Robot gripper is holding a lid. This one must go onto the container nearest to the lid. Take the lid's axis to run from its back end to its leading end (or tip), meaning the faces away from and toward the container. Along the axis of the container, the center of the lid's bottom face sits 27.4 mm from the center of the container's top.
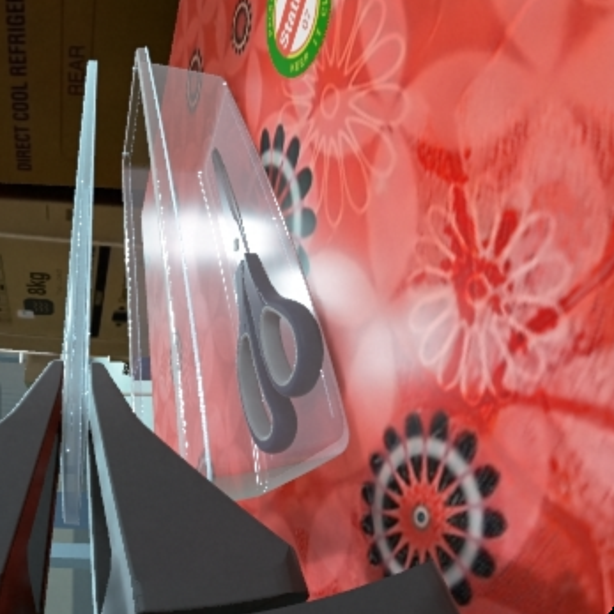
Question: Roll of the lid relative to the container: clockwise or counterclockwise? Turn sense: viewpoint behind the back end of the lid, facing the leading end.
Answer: Counterclockwise
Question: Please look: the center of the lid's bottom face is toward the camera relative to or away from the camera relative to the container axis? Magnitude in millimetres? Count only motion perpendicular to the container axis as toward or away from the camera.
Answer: Hard to tell from this view: probably between 1 mm away and 31 mm away. I'd look again from closer, or from another side.
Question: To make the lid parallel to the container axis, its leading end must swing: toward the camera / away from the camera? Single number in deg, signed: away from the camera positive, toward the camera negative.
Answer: 0
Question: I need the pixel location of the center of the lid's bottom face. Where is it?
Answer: (88, 232)
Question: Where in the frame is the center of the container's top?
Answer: (139, 248)
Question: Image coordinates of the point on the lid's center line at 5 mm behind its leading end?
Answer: (80, 232)
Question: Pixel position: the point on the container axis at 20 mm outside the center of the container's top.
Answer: (102, 246)
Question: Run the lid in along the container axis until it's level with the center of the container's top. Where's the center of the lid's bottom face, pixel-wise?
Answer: (137, 235)
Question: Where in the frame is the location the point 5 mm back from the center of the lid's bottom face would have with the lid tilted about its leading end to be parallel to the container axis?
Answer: (80, 232)
